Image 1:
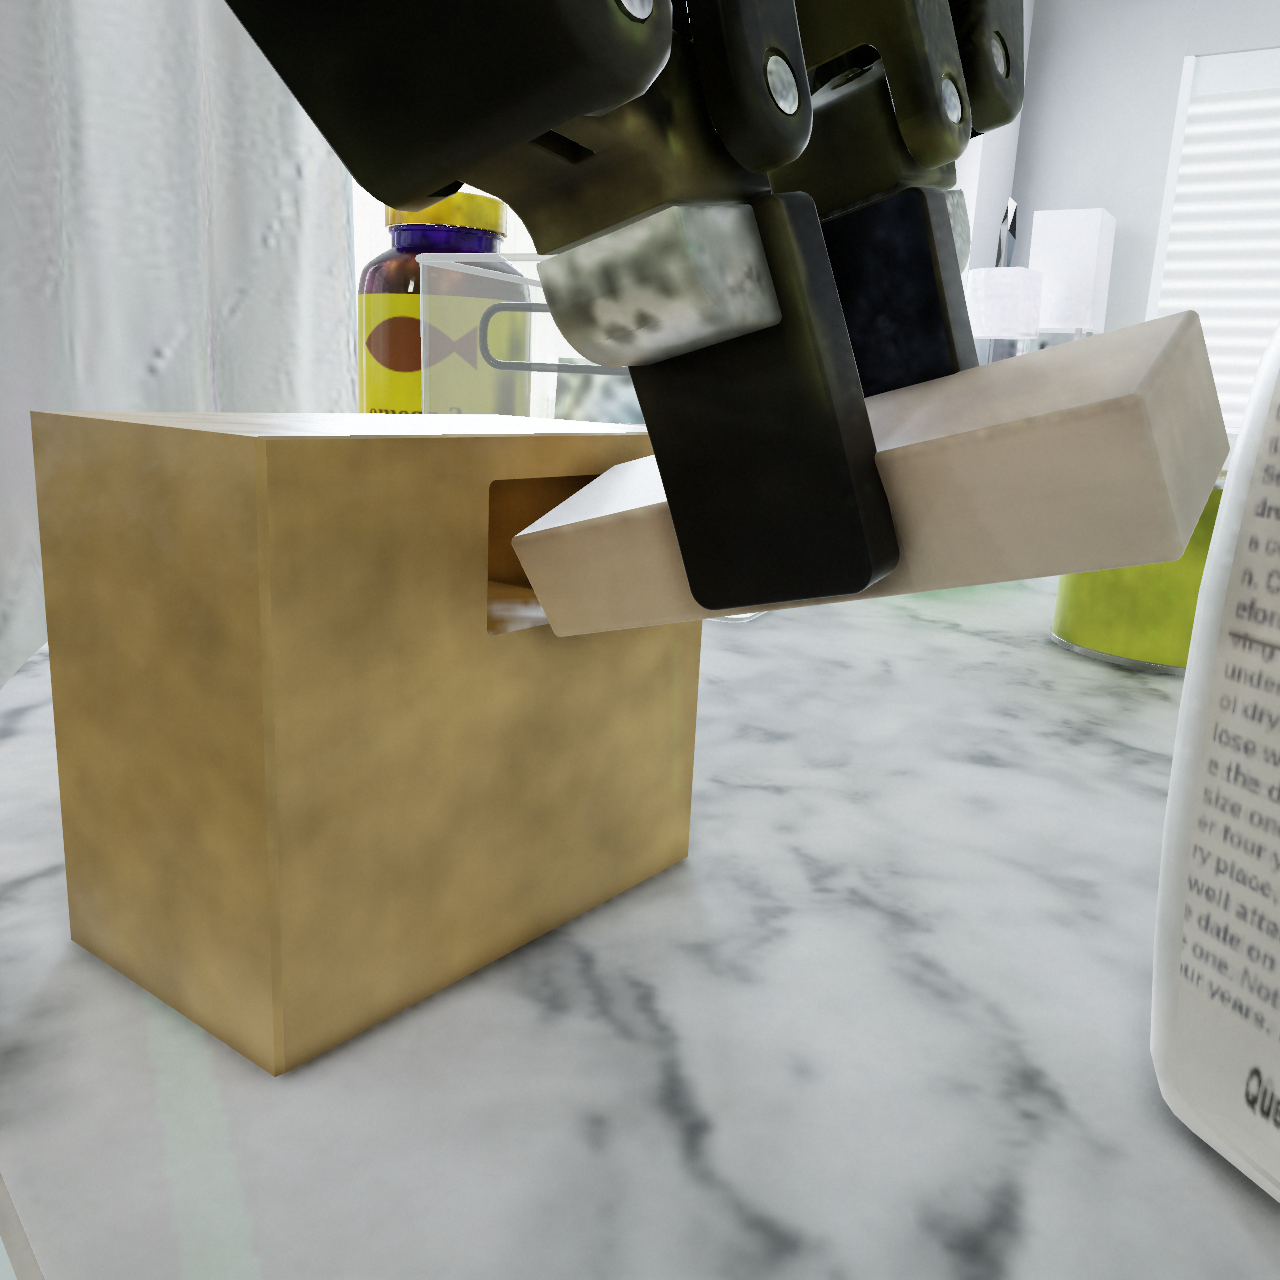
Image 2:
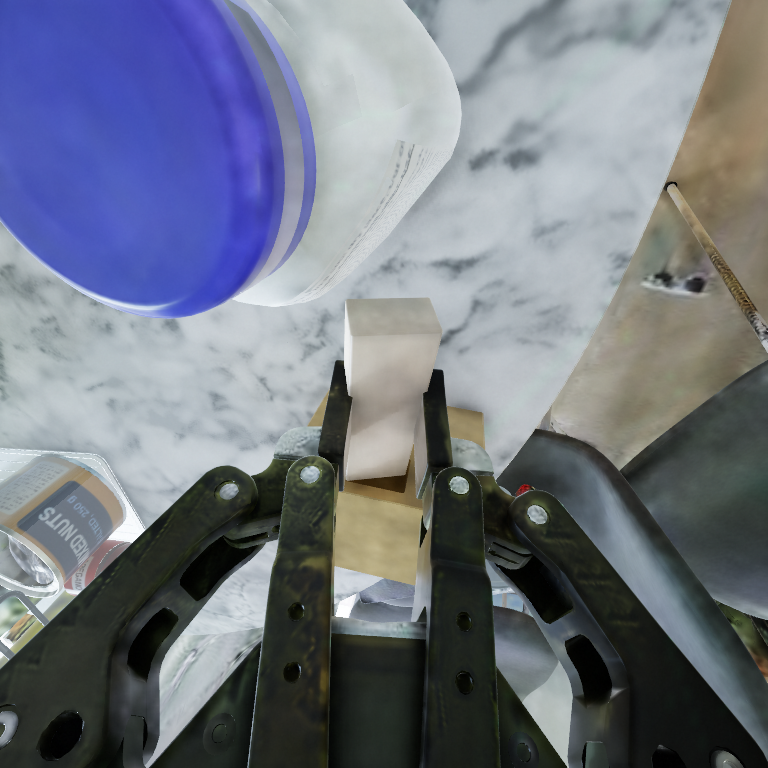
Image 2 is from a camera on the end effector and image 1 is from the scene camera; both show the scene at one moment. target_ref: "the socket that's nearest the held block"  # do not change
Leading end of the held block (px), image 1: [584, 548]
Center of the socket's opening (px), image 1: [564, 549]
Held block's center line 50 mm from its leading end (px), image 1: [919, 481]
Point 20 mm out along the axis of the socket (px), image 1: [682, 569]
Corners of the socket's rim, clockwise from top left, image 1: [489, 480], [632, 472], [626, 607], [486, 636]
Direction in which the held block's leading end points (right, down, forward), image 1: [-0.75, 0.09, 0.66]
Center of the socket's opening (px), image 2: [373, 468]
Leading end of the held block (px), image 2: [373, 462]
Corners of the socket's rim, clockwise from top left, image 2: [345, 446], [411, 459], [404, 493], [332, 478]
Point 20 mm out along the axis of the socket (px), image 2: [377, 431]
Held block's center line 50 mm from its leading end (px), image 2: [384, 381]
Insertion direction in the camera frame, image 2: [-0.10, 0.85, 0.52]
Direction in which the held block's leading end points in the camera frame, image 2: [-0.09, 0.67, 0.74]
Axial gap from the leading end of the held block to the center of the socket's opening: 4 mm
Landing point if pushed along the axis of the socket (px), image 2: [372, 469]
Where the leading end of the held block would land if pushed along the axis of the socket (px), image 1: [564, 545]
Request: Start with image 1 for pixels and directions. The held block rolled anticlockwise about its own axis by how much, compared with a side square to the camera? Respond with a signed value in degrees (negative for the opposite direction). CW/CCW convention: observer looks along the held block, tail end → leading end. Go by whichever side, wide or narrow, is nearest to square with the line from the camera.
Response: +18.8
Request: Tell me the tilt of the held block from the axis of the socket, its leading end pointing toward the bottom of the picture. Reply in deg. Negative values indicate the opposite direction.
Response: +14.9
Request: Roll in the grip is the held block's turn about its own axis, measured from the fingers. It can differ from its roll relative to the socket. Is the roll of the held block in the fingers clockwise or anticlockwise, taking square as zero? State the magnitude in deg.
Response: Anticlockwise, 11.3°
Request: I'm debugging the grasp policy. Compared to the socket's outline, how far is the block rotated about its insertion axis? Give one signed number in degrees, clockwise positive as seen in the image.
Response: -21.5°
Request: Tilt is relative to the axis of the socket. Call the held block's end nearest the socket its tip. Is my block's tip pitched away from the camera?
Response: Yes.
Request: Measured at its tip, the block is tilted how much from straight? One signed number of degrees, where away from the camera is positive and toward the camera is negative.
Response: +6.0°
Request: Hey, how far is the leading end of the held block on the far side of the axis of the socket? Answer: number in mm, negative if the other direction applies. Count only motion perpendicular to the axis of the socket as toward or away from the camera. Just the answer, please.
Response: 0
